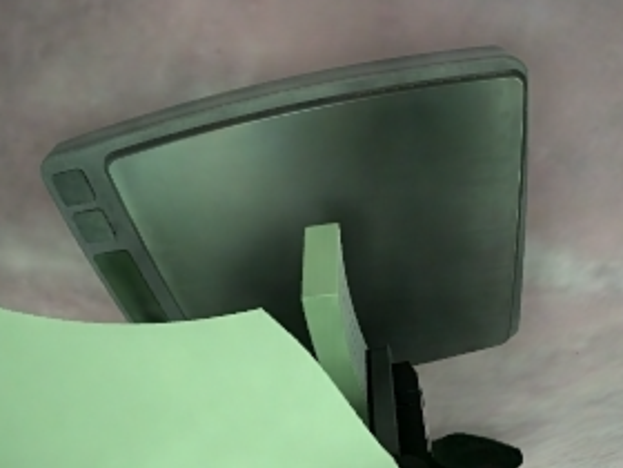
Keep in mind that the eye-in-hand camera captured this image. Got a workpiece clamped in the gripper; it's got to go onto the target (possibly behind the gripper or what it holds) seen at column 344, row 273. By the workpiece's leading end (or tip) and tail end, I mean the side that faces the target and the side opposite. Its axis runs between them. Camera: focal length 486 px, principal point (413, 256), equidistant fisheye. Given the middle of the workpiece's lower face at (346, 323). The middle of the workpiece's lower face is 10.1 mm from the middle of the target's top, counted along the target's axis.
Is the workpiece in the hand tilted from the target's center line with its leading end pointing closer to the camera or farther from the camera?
Closer

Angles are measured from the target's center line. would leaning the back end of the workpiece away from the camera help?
no

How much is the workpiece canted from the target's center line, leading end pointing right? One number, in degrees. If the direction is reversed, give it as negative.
5

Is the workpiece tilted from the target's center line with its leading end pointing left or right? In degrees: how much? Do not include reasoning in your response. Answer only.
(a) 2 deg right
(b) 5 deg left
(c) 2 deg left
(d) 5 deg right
d

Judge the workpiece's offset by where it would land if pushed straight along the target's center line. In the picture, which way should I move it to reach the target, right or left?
right

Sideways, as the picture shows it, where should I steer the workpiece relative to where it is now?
Further right

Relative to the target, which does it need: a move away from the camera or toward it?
toward

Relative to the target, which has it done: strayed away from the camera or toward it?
away

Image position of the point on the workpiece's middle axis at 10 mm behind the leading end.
(348, 355)

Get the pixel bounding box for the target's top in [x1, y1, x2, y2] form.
[96, 69, 530, 403]

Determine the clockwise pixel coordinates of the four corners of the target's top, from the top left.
(96, 158), (530, 69), (512, 345), (232, 403)

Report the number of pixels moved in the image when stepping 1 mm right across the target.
3.7

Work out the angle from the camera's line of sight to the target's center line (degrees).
42

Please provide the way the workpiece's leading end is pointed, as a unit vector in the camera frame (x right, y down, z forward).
[-0.11, -0.75, 0.66]

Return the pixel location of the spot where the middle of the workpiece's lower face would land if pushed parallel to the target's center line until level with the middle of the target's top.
(343, 298)

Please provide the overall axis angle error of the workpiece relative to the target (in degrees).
10
